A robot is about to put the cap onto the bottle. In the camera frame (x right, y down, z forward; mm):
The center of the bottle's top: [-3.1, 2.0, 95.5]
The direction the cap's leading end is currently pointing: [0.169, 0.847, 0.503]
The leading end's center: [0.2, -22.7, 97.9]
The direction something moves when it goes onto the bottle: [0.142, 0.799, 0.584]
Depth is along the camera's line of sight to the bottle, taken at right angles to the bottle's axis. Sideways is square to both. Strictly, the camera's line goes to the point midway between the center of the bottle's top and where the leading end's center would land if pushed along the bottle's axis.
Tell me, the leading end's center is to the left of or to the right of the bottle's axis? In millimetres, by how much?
right, 7.5 mm
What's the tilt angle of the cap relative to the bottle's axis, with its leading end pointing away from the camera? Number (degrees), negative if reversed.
-5
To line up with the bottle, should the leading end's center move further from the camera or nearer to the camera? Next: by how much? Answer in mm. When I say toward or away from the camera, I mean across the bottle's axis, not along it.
nearer, 15.9 mm
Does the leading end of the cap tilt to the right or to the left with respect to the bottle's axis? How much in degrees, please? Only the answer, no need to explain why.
right, 1 deg
